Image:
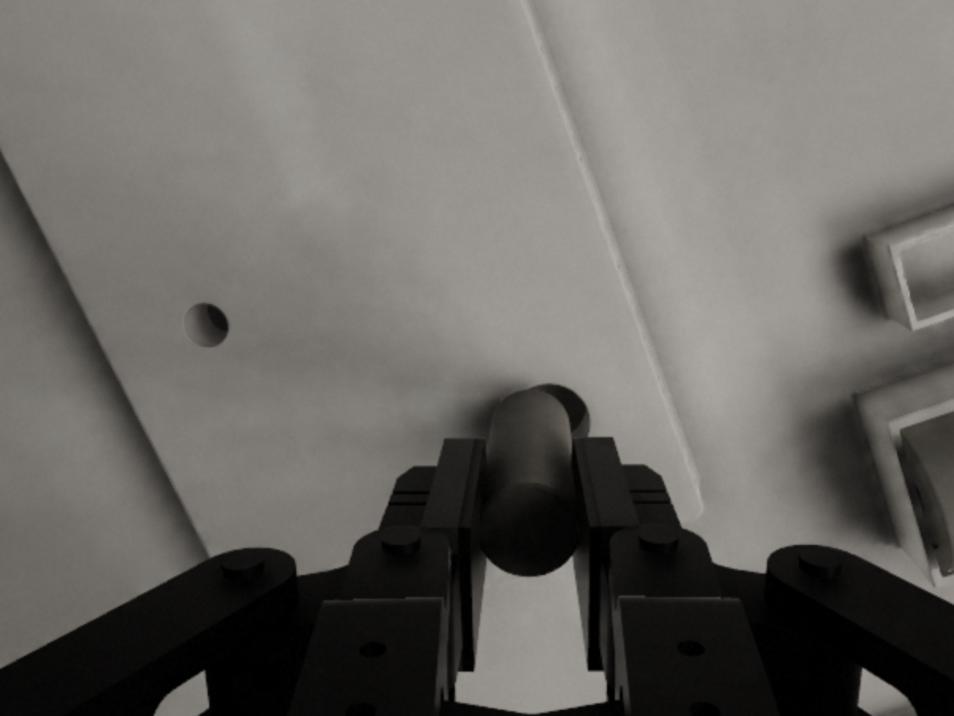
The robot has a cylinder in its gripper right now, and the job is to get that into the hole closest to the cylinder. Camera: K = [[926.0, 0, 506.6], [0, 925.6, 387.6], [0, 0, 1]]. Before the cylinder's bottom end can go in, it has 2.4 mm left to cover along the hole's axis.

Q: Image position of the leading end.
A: [530, 425]

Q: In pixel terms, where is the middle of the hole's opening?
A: [548, 423]

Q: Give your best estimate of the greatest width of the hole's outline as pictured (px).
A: 81 px

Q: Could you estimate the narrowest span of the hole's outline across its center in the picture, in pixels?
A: 76 px

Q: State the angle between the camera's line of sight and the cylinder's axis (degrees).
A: 19°

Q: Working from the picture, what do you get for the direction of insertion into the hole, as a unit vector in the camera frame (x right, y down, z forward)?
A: [0.04, -0.28, 0.96]

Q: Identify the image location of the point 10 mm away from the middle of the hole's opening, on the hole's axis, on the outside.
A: [549, 439]

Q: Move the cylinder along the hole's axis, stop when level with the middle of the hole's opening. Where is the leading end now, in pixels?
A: [530, 422]

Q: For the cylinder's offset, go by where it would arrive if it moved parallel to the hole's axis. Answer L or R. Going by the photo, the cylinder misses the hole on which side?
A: L

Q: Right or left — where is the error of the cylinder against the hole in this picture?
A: Left

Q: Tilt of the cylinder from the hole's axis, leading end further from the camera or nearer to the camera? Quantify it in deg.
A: Nearer, 1°

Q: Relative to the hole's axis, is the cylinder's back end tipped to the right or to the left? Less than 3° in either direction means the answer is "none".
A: none
